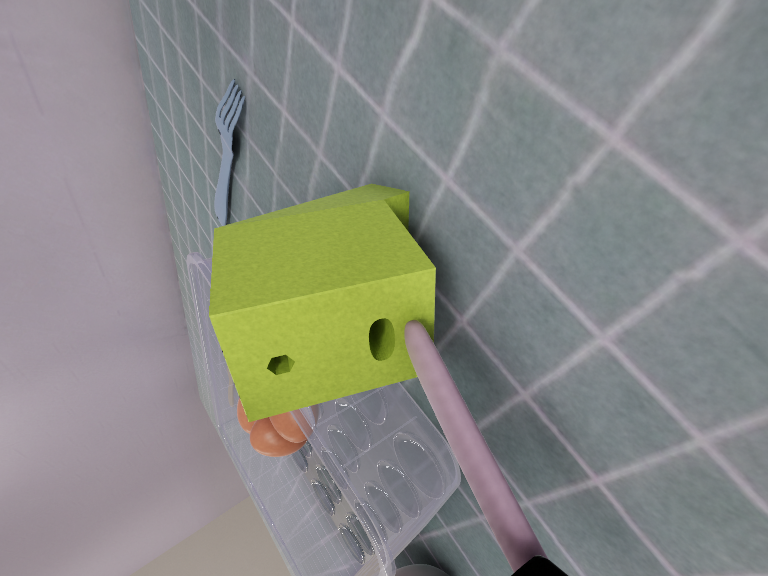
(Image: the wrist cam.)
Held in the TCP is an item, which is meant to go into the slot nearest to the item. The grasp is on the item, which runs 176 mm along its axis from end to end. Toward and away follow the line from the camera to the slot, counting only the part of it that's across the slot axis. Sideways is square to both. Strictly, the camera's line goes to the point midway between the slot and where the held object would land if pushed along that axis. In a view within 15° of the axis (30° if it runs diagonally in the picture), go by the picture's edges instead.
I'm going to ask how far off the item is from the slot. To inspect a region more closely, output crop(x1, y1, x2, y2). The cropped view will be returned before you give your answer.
crop(280, 290, 510, 520)
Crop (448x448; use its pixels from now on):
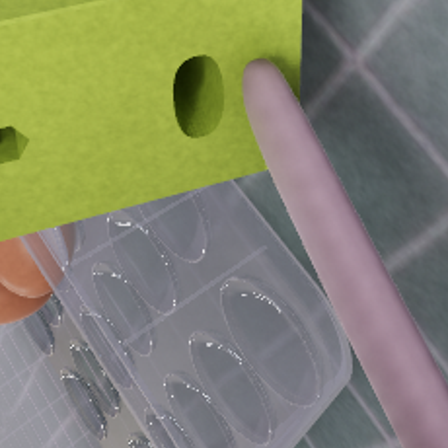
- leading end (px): (252, 71)
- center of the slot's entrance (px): (198, 98)
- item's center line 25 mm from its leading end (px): (309, 184)
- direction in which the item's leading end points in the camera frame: [-0.29, -0.60, 0.75]
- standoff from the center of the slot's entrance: 0.1 mm
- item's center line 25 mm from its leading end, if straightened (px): (310, 177)
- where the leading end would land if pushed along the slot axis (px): (252, 71)
